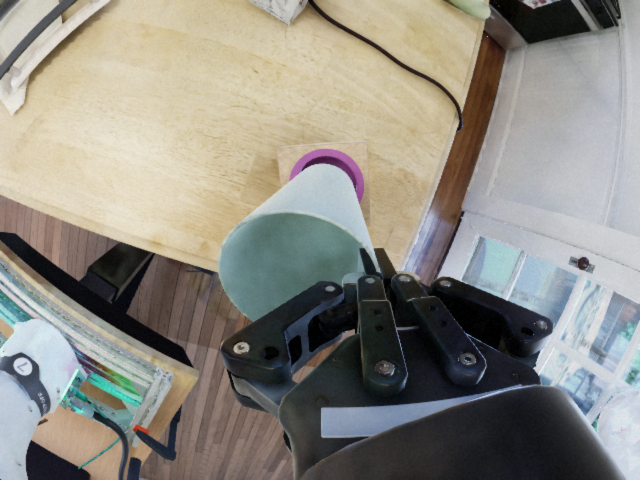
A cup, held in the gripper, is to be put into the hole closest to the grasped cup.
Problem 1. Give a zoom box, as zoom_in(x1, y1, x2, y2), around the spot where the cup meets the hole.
zoom_in(240, 100, 450, 310)
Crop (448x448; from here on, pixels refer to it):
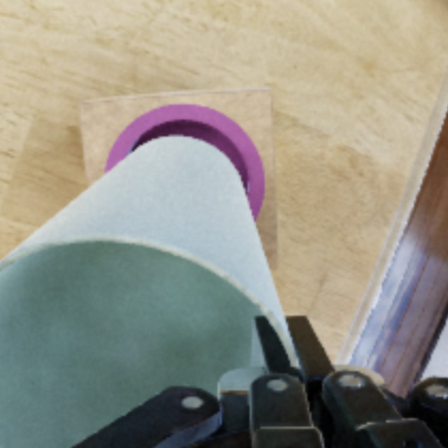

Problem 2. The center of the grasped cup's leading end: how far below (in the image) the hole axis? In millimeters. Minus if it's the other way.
-3

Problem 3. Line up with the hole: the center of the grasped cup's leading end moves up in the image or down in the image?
Down

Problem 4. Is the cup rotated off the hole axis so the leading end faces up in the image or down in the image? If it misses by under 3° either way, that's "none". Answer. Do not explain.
Up

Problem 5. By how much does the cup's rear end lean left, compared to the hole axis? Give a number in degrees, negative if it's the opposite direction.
1

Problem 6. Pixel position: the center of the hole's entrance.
(183, 184)

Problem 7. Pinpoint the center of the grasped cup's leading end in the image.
(178, 197)

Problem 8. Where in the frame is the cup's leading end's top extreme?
(177, 134)

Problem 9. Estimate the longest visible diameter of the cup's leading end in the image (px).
130

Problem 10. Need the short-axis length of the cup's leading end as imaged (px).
118

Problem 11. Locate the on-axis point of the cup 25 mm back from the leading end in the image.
(171, 221)

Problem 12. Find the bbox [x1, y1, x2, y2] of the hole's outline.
[120, 119, 248, 246]

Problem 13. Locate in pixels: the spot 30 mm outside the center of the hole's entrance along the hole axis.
(177, 197)

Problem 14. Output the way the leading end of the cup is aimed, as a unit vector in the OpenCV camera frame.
[0.13, -0.53, 0.84]

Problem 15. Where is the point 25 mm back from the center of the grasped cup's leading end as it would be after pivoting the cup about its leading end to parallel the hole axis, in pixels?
(172, 211)

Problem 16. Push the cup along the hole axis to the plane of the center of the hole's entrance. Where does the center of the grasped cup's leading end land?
(187, 178)
